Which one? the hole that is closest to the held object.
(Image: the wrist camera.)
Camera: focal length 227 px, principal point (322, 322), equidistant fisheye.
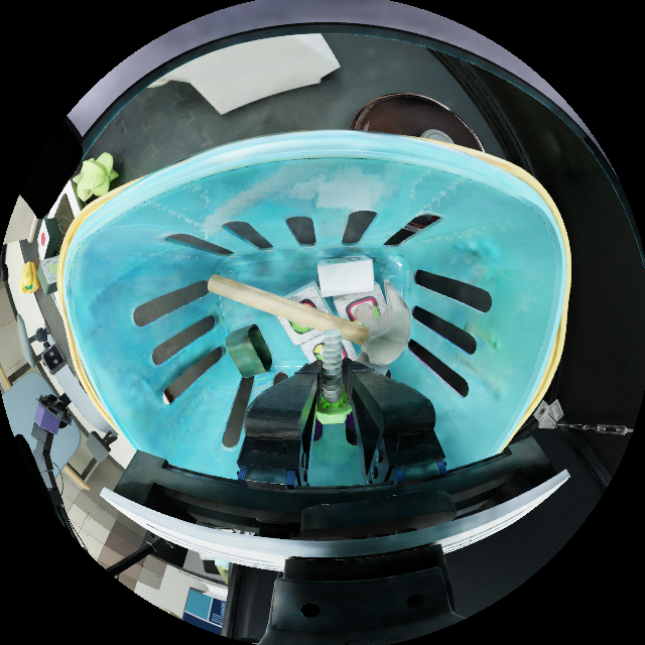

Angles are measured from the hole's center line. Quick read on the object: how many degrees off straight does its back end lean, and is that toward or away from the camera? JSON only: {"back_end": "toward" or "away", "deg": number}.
{"back_end": "away", "deg": 2.3}
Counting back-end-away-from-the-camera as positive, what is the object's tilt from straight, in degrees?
2.3 degrees
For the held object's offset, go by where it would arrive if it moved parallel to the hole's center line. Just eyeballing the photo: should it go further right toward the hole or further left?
It should go further right.
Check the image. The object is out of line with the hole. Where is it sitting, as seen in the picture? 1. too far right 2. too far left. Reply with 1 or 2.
2
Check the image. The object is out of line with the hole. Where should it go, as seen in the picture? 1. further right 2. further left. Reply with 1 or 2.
1
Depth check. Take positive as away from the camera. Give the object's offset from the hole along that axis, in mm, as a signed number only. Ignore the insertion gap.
-18.0
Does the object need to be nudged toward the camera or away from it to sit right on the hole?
Away from it
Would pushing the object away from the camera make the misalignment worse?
No
